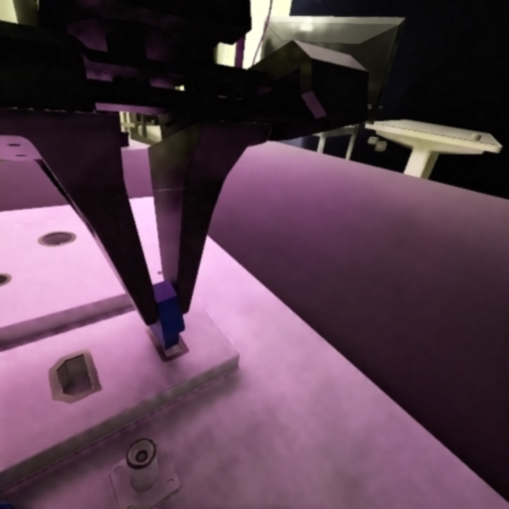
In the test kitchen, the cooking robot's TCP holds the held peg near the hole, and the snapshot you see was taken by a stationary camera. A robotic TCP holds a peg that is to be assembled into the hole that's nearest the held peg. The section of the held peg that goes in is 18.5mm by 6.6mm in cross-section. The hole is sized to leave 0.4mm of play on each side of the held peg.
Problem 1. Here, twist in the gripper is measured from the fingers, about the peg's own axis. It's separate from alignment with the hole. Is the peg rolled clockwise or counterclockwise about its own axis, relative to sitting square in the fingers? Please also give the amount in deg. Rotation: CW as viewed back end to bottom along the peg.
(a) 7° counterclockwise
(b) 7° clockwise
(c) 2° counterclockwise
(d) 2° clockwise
a

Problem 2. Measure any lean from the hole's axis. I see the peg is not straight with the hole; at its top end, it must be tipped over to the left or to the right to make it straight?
It must be tipped to the left.

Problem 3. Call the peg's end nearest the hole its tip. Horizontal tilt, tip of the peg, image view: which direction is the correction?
Right

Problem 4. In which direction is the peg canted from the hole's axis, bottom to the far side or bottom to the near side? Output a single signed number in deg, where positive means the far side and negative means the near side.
7

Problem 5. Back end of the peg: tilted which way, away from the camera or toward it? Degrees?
Toward the camera, 7°

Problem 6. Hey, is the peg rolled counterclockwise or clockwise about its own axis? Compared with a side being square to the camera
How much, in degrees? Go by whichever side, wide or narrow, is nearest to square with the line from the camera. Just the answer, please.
Counterclockwise, 28°

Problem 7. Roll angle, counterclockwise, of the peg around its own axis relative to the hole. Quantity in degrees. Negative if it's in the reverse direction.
6

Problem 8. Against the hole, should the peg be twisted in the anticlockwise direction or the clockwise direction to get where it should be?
clockwise

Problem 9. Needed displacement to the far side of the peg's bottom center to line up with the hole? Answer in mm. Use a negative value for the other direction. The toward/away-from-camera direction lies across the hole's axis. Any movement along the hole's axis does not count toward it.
1.1

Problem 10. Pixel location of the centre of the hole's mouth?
[166, 339]

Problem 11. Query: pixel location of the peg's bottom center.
[161, 332]

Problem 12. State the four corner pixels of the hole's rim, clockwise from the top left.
[150, 328], [166, 323], [183, 350], [166, 357]

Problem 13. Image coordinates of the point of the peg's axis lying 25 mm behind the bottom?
[162, 292]

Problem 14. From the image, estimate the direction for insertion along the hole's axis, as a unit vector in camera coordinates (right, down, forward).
[-0.13, 0.86, 0.50]

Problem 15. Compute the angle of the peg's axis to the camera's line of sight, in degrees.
38°

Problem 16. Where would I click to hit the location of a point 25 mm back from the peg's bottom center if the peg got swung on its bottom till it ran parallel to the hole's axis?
[159, 287]

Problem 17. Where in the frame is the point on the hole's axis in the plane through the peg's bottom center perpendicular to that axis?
[166, 329]

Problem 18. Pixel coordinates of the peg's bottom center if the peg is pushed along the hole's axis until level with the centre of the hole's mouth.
[162, 341]
